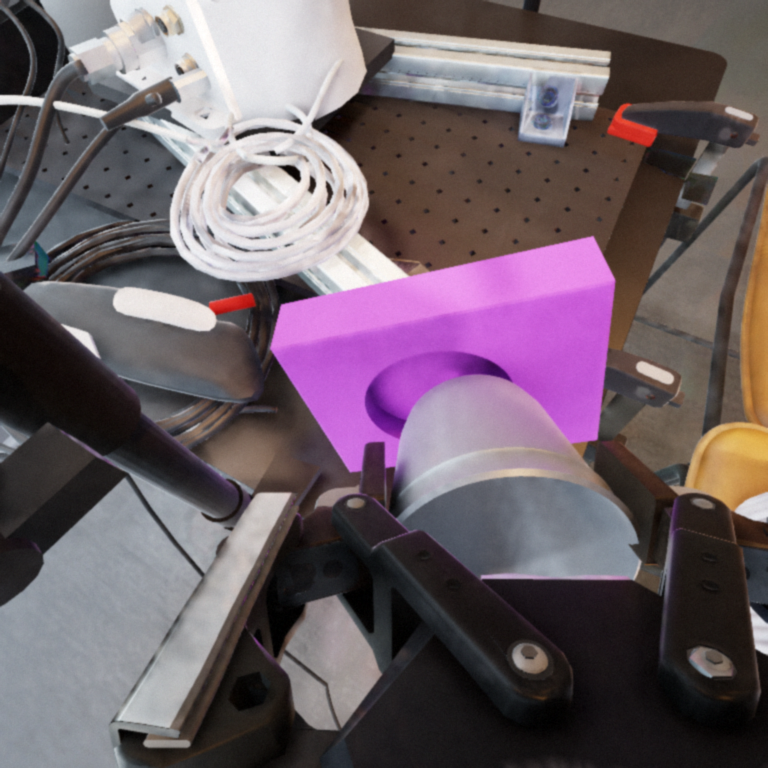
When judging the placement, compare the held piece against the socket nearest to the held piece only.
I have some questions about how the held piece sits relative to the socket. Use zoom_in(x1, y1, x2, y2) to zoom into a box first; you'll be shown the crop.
zoom_in(220, 260, 660, 700)
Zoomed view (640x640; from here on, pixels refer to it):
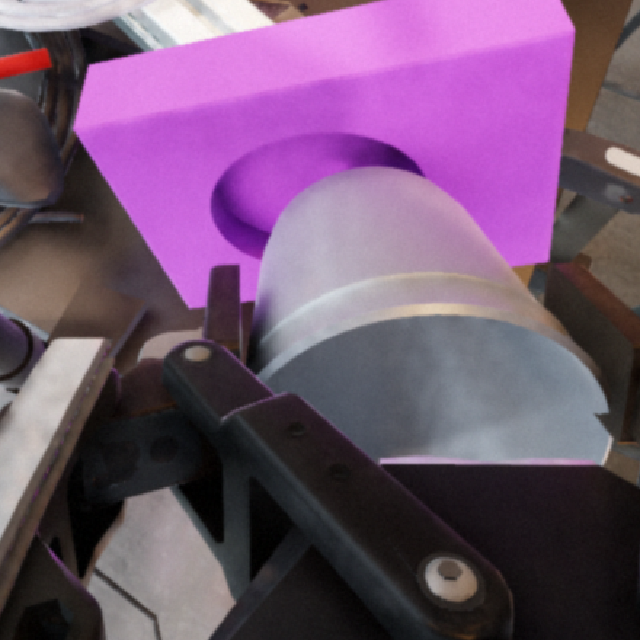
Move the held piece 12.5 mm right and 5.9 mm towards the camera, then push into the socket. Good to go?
No. That move goes the wrong way. Swing the held piece's rear end 3° left and 19° away from the camera, pivoting on its leading end. Shift the held piece 12.5 mm left and 5.9 mm towards the camera. Then guide it straight in.
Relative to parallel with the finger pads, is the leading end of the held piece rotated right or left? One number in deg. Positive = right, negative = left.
0
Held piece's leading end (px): (365,247)
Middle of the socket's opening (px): (318,208)
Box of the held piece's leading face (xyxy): [269, 163, 462, 320]
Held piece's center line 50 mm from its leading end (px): (397,373)
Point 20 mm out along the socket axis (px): (323,264)
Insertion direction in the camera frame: [0.02, -0.76, 0.65]
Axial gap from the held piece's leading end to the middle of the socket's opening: 11.6 mm
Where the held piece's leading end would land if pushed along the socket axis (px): (361,216)
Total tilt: 19°
